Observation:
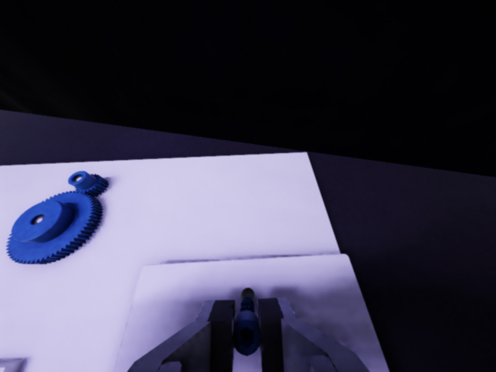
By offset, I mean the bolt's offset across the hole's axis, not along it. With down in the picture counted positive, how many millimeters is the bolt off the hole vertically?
3.3 mm
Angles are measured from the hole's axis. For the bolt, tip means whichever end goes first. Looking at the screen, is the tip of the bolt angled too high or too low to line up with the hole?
Too high
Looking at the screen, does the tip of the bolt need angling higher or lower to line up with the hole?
Lower
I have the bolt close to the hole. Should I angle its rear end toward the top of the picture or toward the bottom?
Top
